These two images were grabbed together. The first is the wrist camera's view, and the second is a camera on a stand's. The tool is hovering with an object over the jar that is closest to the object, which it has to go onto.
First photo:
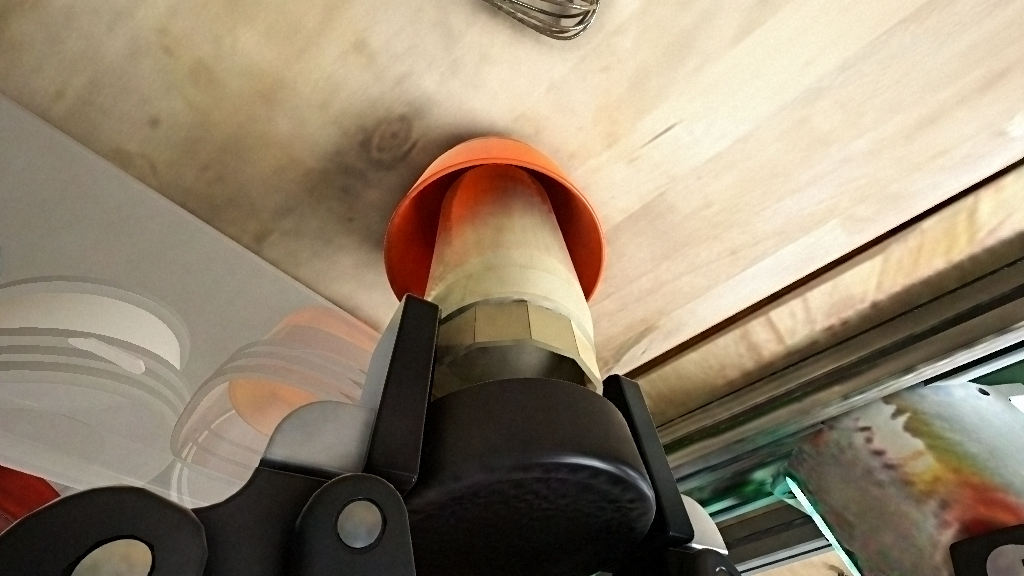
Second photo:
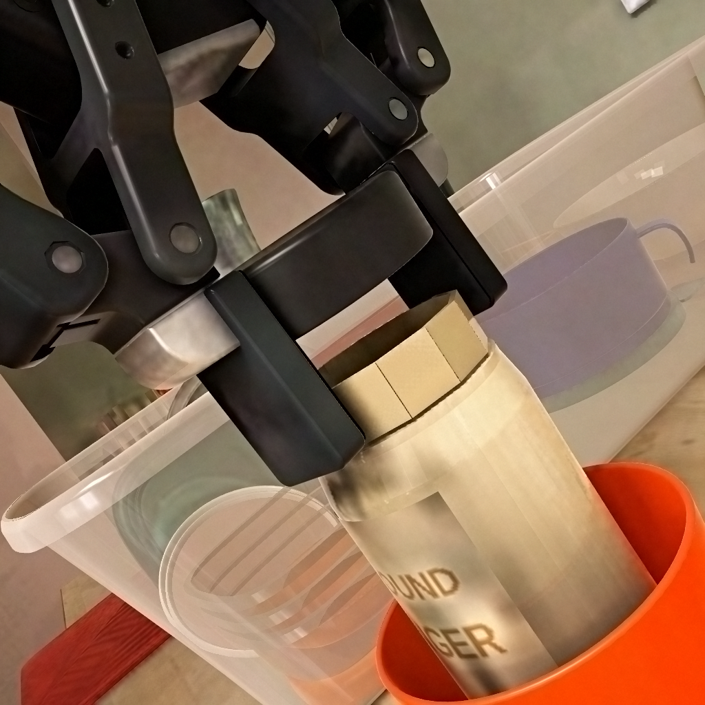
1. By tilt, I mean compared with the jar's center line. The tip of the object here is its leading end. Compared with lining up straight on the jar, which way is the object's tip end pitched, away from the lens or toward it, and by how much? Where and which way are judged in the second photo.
Away from the lens, 3°
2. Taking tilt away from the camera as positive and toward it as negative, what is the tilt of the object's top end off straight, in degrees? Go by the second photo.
-3°
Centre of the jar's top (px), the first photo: (508, 409)
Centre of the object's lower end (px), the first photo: (509, 460)
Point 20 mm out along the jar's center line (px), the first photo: (513, 498)
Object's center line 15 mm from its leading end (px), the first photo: (518, 541)
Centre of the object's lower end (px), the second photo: (331, 300)
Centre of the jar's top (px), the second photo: (366, 348)
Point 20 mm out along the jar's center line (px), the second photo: (310, 265)
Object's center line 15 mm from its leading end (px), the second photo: (288, 237)
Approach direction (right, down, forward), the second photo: [0.55, 0.82, 0.13]
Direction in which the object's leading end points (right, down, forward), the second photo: [0.56, 0.81, 0.18]
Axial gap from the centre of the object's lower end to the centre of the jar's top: 12.0 mm
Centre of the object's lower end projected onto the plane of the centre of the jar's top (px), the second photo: (364, 349)
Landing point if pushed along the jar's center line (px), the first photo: (507, 410)
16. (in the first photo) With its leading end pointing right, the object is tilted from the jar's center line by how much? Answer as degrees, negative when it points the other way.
-3
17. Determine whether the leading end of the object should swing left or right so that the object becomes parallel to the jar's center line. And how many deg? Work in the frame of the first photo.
Right, 3°
